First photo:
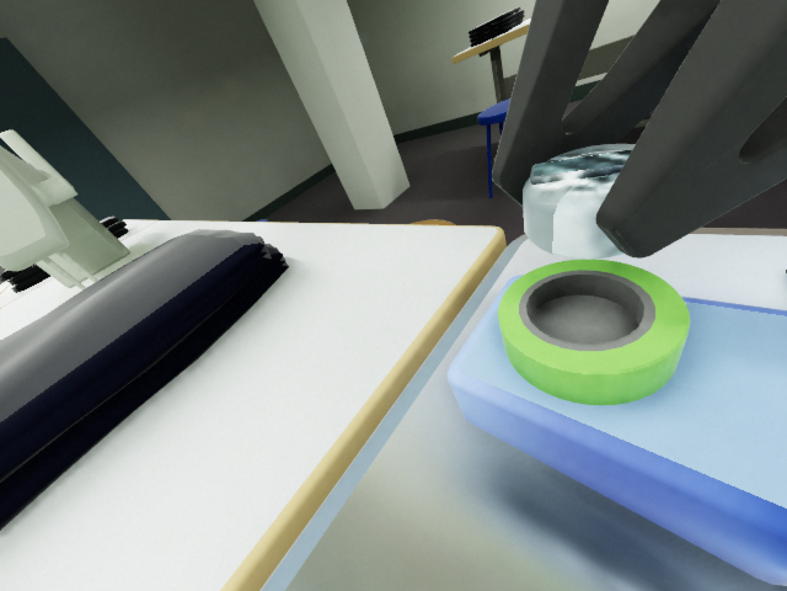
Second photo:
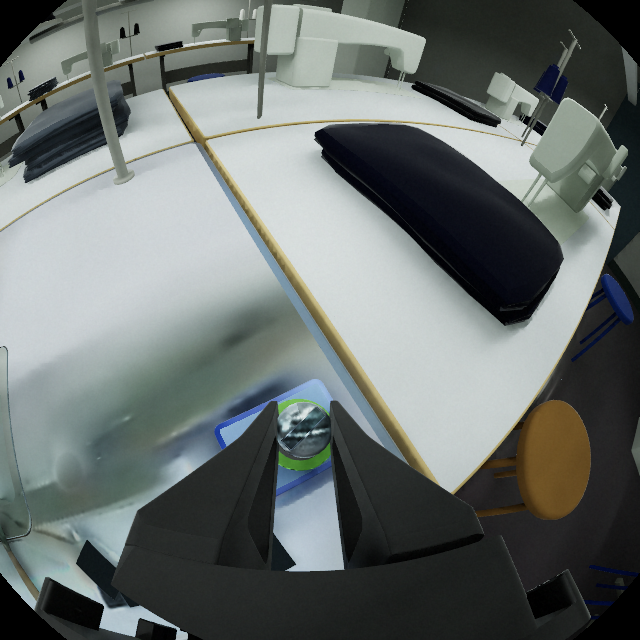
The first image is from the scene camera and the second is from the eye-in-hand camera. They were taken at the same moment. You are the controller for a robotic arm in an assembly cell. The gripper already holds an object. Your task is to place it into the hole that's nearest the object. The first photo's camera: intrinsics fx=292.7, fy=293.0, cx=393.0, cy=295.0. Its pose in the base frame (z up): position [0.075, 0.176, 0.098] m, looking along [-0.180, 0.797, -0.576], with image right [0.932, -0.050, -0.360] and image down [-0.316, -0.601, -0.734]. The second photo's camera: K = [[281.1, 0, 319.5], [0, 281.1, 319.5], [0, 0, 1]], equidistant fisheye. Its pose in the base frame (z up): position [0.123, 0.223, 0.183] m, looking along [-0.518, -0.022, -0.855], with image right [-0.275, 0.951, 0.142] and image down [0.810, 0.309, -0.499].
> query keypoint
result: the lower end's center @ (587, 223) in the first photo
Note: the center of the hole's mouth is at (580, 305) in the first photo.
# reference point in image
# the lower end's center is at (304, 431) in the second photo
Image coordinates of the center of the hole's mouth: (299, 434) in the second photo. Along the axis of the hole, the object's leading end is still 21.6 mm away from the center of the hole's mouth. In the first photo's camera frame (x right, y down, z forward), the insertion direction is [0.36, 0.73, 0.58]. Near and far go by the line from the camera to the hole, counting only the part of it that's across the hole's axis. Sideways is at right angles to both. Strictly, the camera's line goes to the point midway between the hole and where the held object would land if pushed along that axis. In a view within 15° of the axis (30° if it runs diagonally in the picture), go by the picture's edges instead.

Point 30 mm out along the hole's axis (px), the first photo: (581, 187)
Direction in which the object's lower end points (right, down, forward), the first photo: [0.32, 0.69, 0.65]
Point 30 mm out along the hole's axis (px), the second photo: (305, 425)
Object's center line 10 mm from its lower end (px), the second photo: (303, 429)
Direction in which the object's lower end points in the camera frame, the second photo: [-0.05, 0.49, 0.87]
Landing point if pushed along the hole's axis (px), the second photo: (300, 437)
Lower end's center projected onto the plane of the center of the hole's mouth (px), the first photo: (585, 302)

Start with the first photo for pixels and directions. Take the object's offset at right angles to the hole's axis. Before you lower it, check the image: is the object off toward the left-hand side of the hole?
No

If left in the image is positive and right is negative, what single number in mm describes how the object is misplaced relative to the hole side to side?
-1 mm

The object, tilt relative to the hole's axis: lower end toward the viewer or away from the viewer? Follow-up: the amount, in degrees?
3 degrees away

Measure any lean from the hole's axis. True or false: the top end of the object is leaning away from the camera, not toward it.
False

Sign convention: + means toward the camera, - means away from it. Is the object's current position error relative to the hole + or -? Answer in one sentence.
The error is -.

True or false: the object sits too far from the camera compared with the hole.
True

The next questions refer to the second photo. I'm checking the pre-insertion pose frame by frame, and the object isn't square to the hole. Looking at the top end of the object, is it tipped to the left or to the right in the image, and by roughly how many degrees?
To the left, about 5°

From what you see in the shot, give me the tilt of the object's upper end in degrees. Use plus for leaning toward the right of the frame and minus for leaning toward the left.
-5°

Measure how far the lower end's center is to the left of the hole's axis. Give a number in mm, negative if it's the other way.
0
